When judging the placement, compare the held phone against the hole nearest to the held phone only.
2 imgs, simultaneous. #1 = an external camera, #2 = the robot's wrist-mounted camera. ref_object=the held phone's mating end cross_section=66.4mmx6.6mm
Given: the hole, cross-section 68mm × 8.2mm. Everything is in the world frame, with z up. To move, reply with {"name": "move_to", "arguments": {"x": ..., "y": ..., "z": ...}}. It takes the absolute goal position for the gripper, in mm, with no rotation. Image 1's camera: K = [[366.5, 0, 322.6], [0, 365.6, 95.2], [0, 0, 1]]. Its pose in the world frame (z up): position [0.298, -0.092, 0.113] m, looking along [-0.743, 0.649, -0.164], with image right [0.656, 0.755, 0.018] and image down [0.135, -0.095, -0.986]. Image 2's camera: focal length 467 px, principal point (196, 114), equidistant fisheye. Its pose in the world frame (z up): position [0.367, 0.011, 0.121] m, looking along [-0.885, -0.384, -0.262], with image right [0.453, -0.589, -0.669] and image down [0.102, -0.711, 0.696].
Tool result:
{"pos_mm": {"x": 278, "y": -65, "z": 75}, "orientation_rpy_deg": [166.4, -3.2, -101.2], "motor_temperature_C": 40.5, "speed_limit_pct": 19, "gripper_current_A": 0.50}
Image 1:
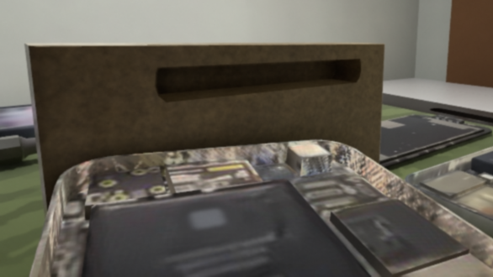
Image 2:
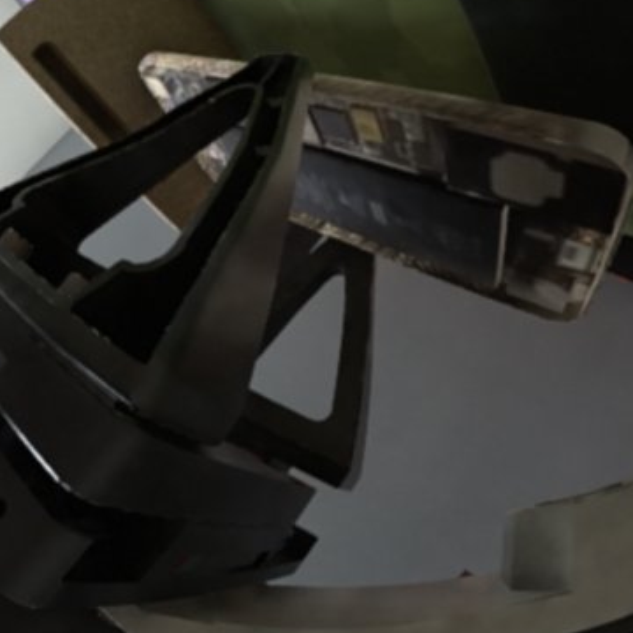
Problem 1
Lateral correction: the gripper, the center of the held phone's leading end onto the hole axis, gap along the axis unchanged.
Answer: {"name": "move_to", "arguments": {"x": 278, "y": -45, "z": 93}}
